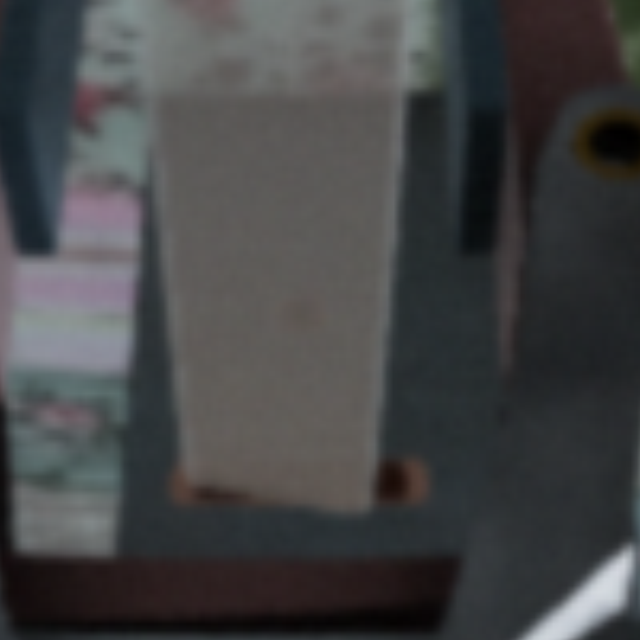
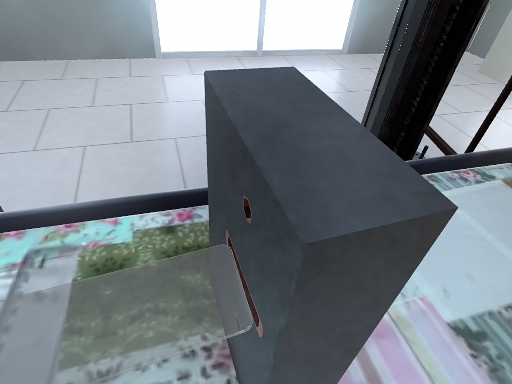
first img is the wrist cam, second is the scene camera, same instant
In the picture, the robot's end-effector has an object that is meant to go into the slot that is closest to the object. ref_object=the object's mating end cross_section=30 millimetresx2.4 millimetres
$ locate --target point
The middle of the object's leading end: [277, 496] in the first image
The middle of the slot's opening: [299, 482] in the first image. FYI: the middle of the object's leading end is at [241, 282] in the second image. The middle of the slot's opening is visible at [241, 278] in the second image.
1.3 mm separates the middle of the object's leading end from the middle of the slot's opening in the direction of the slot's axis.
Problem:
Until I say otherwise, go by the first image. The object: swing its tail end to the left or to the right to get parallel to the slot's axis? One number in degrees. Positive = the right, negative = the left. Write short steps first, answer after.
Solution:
Leading end at [277, 496]
50 mm back along its center line: [275, 343]
If it were straight, that would be at [268, 369]
The difference has a component of 8.2 px to the right
At about 7.31 px/mm, that's 8.2 / 7.31 = 1.1 mm
Its tail end leans asin(1.1 / 50) = 1° that way, so its leading end points to the left
=> -1
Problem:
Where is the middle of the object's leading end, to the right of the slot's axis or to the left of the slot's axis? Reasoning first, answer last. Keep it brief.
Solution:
Leading end at [277, 496], slot at [299, 482]
Gap along the axis ≈ 1.3 mm
Pushed straight in, it lands at [277, 499]
Its miss has a component of 22.9 px to the left
Scale that way ≈ 6.35 px/mm
Offset = 22.9 / 6.35 = 3.6 mm
=> left
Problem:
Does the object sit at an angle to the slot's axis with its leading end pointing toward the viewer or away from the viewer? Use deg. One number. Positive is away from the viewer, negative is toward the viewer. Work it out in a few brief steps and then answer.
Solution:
If it were straight, the object would be seen about 22° from end-on
It's seen about 27° from end-on
Its tail end leans 27 - 22 = 5° away from the viewer, so its leading end points toward the viewer
=> -5
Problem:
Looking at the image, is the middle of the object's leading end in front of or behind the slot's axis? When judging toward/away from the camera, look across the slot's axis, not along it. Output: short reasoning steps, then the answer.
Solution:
The first image: leading end at [277, 496], slot at [299, 482]
The second image: leading end at [241, 282], slot at [241, 278]
Let g be the gap along the axis, d the offset away from the first image's camera, and s the offset to the right in the first image
s ≈ -3.6 mm
In the first image it looks -2.2 mm out along the axis: 0.38 g + 0.93 d + 0.01 s = -2.2
In the second image it looks 0.3 mm out along the axis: 0.98 g + 0.16 d + 0.12 s = 0.3
Solving: g = 1.2 mm, d = -2.8 mm
=> in front
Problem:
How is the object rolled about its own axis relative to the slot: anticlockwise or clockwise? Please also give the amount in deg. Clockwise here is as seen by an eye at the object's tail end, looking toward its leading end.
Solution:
12° clockwise
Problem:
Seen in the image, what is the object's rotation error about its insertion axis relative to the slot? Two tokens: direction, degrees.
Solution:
clockwise 12
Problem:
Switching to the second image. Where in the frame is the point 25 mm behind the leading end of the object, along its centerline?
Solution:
[163, 305]
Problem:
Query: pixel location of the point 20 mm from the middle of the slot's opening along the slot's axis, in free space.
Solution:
[182, 293]
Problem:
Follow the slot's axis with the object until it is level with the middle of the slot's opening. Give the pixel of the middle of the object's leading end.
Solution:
[245, 281]
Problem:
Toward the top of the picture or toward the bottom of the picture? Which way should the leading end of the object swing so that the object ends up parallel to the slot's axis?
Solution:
down
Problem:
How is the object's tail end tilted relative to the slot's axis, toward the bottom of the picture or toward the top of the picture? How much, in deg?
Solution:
2° down
